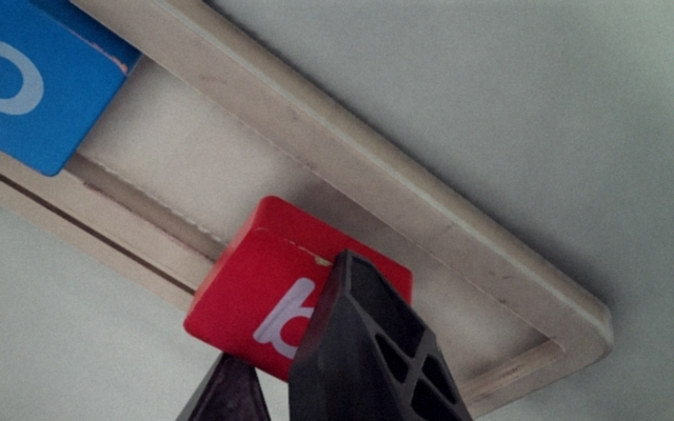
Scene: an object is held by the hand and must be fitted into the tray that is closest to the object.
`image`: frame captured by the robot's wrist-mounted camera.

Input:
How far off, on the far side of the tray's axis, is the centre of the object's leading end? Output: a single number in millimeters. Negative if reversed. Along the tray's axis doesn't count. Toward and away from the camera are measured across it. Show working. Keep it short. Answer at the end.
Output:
Leading end at (301, 285), tray at (324, 263)
Gap along the axis ≈ 4.4 mm
Pushed straight in, it lands at (305, 268)
Its miss has a component of 9.2 px away from the camera
Scale that way ≈ 3.42 px/mm
Offset = 9.2 / 3.42 = 2.7 mm
Answer: 2.7

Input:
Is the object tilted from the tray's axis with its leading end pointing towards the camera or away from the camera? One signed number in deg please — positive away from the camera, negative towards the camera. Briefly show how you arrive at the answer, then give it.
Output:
Leading end at (301, 285)
10 mm back along its center line: (292, 322)
If it were straight, that would be at (290, 326)
The difference has a component of 3.9 px towards the camera
At about 3.35 px/mm, that's 3.9 / 3.35 = 1.2 mm
Its tail end leans asin(1.2 / 10) = 7° that way, so its leading end points away from the camera
Answer: 7

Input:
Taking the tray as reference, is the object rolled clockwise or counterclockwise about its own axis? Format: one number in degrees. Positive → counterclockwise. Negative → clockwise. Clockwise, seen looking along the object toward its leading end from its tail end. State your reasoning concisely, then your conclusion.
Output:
Across its leading end, its midline runs from (227, 245) to (371, 323)
Matched to the tray, that would run from (232, 239) to (365, 328)
So it's rolled about 8° counterclockwise
Answer: 8

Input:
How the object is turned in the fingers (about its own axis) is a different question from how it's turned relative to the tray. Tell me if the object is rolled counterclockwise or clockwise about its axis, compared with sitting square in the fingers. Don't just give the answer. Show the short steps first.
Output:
Across its leading end, its midline runs from (227, 245) to (371, 323)
Square in the fingers, that would run from (234, 237) to (363, 330)
So it's rolled about 10° counterclockwise
Answer: counterclockwise

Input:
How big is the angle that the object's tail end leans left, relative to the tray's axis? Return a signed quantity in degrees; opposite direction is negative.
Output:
-1

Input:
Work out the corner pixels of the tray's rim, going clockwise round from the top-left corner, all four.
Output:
(141, 52), (568, 352), (451, 410), (59, 167)

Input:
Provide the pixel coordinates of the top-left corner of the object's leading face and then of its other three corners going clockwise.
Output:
(267, 188), (419, 274), (329, 366), (191, 296)

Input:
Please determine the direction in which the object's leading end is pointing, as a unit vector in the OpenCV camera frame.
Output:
[0.13, -0.59, 0.79]
